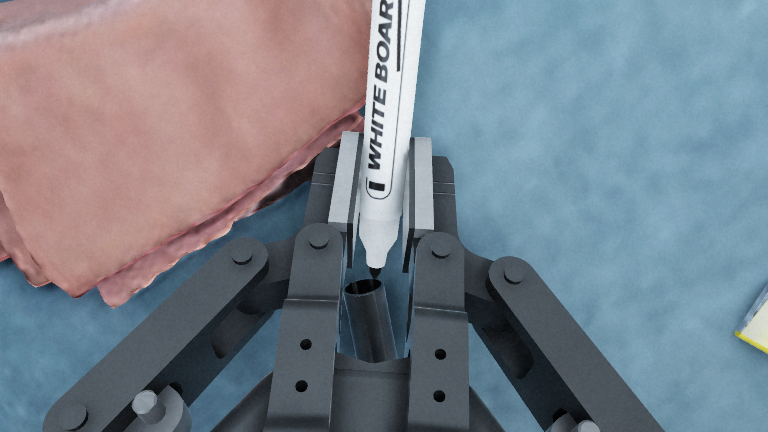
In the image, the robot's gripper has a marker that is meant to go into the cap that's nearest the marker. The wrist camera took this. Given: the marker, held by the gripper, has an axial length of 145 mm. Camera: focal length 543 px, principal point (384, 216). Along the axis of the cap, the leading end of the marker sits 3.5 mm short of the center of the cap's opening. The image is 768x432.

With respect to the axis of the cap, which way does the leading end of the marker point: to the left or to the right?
left
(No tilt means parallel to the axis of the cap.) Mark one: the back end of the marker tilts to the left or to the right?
right
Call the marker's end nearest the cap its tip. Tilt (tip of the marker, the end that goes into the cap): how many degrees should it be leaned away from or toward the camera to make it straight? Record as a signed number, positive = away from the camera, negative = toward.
-14.7°
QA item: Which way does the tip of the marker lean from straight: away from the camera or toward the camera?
The tip leans 14.7° away from the camera.
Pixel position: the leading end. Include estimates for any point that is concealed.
(374, 277)
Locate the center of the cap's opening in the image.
(363, 286)
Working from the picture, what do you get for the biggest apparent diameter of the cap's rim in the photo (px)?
37 px
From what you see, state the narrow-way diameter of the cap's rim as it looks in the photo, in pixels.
14 px
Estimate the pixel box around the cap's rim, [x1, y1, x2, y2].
[344, 279, 381, 294]
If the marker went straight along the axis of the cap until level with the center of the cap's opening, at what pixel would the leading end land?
(376, 286)
